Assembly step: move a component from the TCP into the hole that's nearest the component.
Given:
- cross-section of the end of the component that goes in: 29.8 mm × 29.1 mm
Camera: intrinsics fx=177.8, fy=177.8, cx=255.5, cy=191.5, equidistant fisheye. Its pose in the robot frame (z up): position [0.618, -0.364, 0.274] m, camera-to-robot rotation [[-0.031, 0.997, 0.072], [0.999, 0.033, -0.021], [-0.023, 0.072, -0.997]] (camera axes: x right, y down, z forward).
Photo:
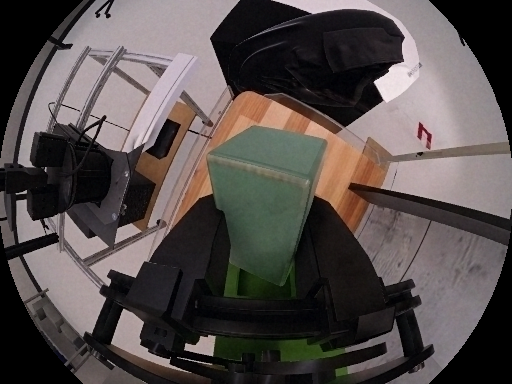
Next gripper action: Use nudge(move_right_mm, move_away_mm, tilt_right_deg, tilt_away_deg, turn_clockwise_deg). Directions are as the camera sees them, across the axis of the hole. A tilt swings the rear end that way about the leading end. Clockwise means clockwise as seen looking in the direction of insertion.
nudge(0.2, -0.2, 1, 3, -25)
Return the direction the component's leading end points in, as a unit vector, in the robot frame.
[0.82, 0.02, -0.57]
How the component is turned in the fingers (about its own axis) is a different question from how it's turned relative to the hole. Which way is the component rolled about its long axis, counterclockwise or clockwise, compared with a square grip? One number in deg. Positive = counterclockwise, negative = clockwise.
-24.7
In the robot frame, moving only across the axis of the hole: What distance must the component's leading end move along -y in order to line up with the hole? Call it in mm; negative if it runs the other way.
0
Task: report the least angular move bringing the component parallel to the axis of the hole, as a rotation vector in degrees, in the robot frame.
[-1, -3, -1]
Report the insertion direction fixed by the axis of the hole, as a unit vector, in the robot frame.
[0.85, 0.00, -0.53]
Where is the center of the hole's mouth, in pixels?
[265, 271]
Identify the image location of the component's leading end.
[267, 254]
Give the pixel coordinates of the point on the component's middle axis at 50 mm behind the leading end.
[272, 174]
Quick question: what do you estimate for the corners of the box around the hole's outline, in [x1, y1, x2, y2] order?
[234, 248, 295, 296]
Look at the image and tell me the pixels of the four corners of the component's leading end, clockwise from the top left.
[255, 226], [301, 244], [282, 288], [229, 263]
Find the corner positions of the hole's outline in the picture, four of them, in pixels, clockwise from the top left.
[240, 248], [291, 250], [295, 296], [234, 295]
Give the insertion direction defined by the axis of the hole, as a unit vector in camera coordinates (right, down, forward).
[-0.01, 0.80, 0.59]
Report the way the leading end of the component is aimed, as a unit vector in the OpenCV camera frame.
[0.01, 0.78, 0.63]
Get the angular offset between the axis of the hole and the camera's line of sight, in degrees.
28.1 degrees
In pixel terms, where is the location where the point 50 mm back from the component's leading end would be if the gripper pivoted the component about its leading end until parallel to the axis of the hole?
[275, 171]
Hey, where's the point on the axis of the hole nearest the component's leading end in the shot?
[267, 254]
